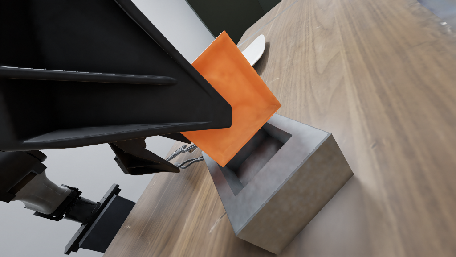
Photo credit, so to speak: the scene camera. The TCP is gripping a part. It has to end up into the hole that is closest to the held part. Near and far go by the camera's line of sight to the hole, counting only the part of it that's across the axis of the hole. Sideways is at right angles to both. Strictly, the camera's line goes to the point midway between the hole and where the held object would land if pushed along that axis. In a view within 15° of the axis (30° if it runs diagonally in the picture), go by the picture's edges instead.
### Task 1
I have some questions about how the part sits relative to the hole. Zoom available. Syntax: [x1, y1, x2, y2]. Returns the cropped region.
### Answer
[190, 77, 370, 257]
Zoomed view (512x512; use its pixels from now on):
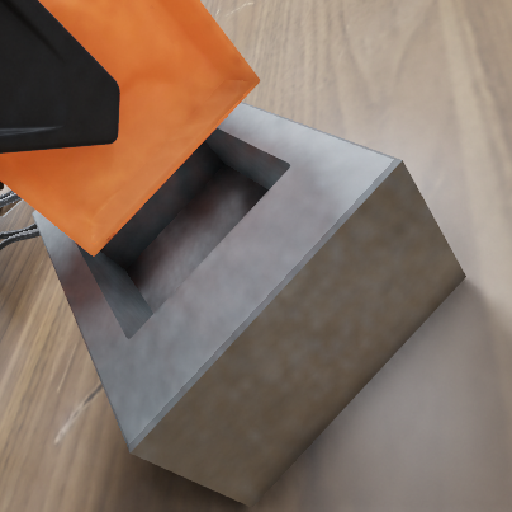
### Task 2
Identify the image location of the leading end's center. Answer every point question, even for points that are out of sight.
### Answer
(137, 140)
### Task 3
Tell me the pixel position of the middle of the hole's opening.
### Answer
(157, 201)
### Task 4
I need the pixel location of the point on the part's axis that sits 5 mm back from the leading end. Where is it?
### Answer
(125, 128)
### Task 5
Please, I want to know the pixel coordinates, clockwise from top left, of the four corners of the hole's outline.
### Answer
(176, 108), (292, 165), (128, 341), (66, 225)
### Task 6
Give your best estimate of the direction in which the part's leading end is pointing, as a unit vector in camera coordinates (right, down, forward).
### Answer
[0.67, 0.65, 0.37]
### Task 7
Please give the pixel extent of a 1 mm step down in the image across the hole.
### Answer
3.5
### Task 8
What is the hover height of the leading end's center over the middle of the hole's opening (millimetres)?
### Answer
15.9
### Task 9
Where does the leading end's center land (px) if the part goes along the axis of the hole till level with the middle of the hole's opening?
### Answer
(170, 174)
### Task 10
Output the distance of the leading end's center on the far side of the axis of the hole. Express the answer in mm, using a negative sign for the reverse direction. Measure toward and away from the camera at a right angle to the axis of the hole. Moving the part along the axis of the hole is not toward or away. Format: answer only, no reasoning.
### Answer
4.6
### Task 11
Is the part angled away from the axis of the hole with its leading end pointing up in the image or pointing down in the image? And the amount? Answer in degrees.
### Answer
1 deg down
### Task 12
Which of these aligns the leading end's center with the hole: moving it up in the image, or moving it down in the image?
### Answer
Down
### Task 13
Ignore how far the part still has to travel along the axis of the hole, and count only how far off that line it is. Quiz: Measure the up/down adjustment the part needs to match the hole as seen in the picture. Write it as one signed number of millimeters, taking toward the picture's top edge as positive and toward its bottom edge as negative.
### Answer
-8.3 mm
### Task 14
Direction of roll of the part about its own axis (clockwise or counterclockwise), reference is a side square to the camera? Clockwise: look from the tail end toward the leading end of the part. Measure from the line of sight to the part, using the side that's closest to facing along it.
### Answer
Counterclockwise
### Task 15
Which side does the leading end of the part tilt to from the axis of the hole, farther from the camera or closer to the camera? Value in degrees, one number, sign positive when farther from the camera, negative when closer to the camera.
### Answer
-6
